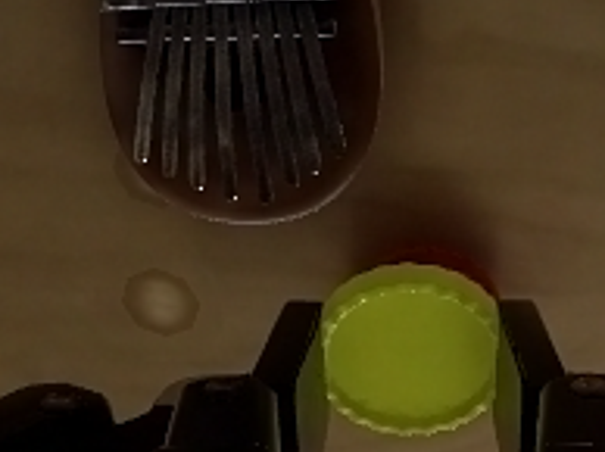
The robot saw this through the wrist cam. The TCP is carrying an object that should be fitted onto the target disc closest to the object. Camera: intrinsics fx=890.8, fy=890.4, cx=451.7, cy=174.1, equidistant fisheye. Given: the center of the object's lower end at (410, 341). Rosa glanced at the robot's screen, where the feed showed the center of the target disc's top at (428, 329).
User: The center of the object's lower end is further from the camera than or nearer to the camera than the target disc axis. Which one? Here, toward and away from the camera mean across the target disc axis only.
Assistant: nearer
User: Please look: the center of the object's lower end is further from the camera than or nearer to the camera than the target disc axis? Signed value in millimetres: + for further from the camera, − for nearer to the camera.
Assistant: -22
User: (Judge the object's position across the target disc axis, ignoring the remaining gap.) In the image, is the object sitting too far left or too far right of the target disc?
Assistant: Left
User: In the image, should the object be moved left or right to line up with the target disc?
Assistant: Right
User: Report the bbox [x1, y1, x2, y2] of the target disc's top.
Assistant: [352, 265, 505, 387]
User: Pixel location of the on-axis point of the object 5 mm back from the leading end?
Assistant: (410, 361)
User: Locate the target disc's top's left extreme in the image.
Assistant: (352, 329)
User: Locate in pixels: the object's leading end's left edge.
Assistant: (314, 341)
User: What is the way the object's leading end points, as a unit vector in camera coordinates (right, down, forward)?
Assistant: [-0.03, -0.46, 0.89]
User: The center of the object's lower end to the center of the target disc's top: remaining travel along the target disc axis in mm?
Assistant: 32 mm
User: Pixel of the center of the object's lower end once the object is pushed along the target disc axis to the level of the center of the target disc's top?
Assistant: (411, 240)
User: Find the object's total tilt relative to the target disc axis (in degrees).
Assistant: 1°
